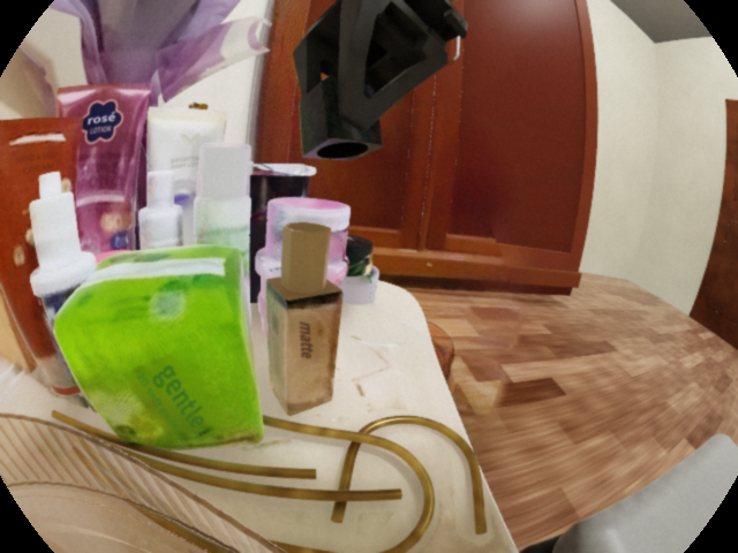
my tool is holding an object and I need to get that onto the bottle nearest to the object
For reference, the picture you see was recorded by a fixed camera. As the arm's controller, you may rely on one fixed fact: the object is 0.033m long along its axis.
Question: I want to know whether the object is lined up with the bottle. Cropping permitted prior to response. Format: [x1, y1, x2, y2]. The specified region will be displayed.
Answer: [240, 50, 450, 260]
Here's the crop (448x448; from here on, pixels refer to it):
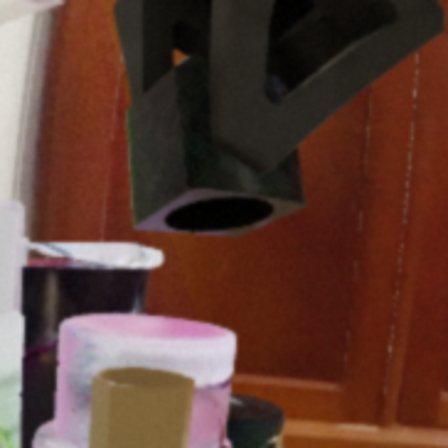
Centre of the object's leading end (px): [219, 215]
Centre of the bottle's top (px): [144, 377]
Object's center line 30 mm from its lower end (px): [207, 102]
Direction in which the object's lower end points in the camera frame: [0.11, 0.99, 0.13]
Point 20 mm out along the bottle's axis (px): [152, 289]
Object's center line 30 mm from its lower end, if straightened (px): [237, 91]
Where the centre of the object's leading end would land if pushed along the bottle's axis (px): [199, 376]
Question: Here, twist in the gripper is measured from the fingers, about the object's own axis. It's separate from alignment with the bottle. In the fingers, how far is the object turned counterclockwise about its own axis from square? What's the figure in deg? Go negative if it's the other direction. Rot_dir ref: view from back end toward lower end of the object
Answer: -1
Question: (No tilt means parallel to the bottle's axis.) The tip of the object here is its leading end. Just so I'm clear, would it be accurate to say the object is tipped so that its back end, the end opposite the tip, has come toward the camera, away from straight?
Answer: No
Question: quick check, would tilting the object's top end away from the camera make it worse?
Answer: yes
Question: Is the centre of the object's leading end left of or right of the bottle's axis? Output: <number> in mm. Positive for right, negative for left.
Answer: 12.8
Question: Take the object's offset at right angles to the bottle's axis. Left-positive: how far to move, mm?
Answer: 12.8 mm
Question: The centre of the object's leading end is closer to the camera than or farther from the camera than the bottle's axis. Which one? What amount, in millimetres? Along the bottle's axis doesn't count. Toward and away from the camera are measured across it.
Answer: Unclear from this view: probably between 3.0 mm farther and 14.0 mm farther. A closer look or another angle would help.
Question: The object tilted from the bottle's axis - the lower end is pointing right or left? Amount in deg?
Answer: Right, 12°
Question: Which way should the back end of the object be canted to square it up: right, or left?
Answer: It should be canted right.
